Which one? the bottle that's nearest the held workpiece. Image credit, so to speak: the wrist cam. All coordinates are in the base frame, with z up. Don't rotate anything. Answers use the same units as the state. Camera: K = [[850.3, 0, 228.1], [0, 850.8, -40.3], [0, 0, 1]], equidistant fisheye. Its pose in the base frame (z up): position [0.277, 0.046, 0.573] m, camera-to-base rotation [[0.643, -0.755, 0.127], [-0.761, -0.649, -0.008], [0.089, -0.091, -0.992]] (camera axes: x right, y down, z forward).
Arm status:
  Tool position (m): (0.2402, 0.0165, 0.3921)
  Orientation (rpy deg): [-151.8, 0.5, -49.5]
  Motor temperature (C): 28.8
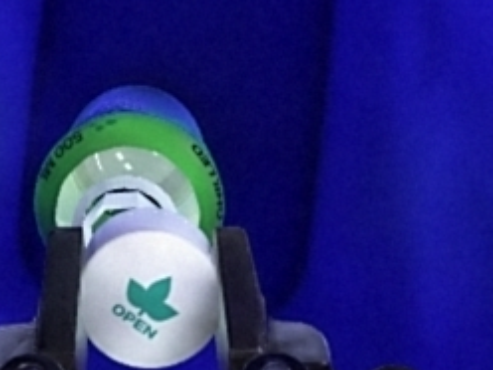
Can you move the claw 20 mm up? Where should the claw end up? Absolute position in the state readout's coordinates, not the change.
(0.2402, 0.0165, 0.4121)
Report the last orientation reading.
[-151.8, 0.5, -49.5]
